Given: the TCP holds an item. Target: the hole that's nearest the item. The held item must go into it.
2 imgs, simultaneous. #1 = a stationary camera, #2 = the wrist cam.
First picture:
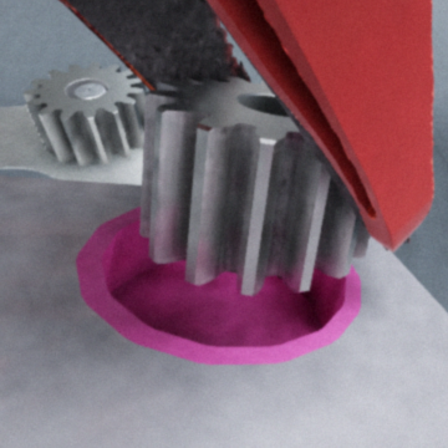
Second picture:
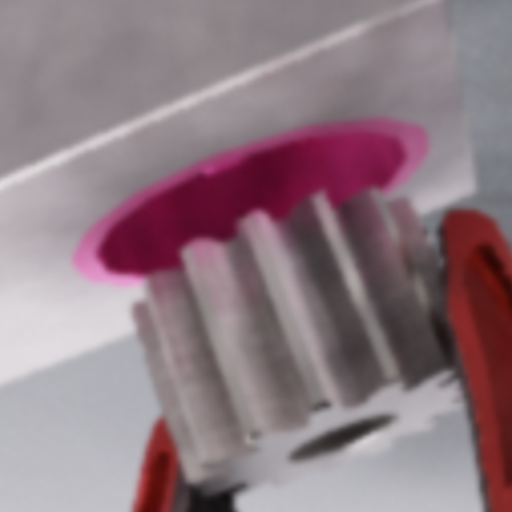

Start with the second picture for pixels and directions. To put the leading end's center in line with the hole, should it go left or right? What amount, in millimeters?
Left, 0.2 mm
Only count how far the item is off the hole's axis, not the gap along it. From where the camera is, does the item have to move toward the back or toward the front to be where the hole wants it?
front
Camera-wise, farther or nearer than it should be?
Farther
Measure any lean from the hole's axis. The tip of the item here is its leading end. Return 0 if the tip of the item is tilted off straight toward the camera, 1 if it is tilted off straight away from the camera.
1
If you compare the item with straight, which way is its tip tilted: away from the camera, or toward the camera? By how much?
Away from the camera, 8 degrees
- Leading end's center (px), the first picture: [264, 227]
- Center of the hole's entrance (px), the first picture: [238, 261]
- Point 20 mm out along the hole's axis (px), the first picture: [265, 172]
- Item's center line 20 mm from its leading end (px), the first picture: [277, 133]
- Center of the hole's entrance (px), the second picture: [254, 211]
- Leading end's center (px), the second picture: [277, 269]
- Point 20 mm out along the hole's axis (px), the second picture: [304, 345]
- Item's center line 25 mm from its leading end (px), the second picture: [342, 434]
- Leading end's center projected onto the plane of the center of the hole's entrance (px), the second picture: [257, 216]
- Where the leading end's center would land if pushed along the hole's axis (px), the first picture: [253, 261]
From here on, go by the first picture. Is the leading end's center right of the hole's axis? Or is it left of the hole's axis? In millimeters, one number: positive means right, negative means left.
2.8
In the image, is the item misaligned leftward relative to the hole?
No
